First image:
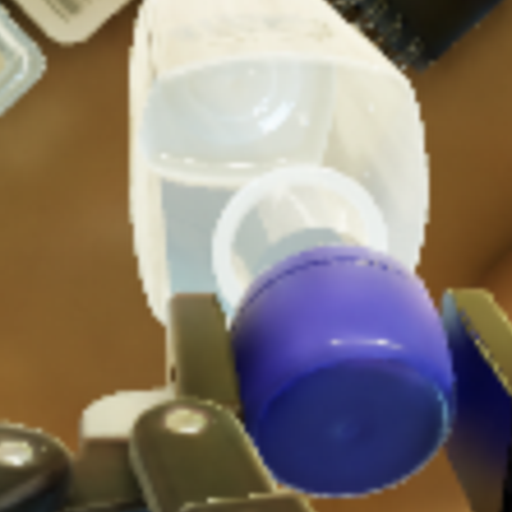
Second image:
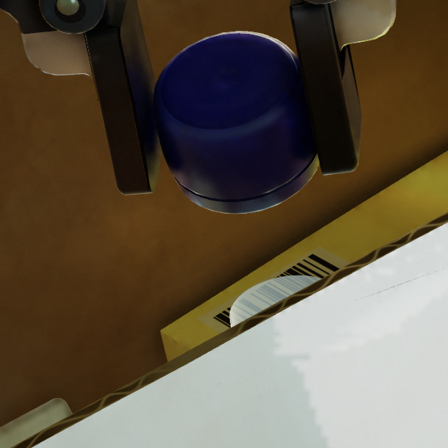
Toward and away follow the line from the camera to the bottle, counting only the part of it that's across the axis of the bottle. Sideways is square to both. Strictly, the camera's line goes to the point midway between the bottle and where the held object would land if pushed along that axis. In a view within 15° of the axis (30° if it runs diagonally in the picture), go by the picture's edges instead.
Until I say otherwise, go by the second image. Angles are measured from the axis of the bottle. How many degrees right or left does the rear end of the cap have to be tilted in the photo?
3° right.

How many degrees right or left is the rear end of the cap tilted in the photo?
3° left.

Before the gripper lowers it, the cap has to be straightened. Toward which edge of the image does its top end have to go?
Right

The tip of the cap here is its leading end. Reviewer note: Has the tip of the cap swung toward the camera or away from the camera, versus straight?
The tip has swung 15° away from the camera.

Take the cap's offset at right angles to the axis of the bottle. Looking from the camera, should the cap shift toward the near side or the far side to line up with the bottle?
Near side

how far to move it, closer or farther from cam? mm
closer, 7.6 mm

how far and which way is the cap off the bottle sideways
1.2 mm left

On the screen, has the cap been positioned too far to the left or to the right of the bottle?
It has been positioned too far to the left.

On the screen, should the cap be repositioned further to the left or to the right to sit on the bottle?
It should be repositioned further to the right.
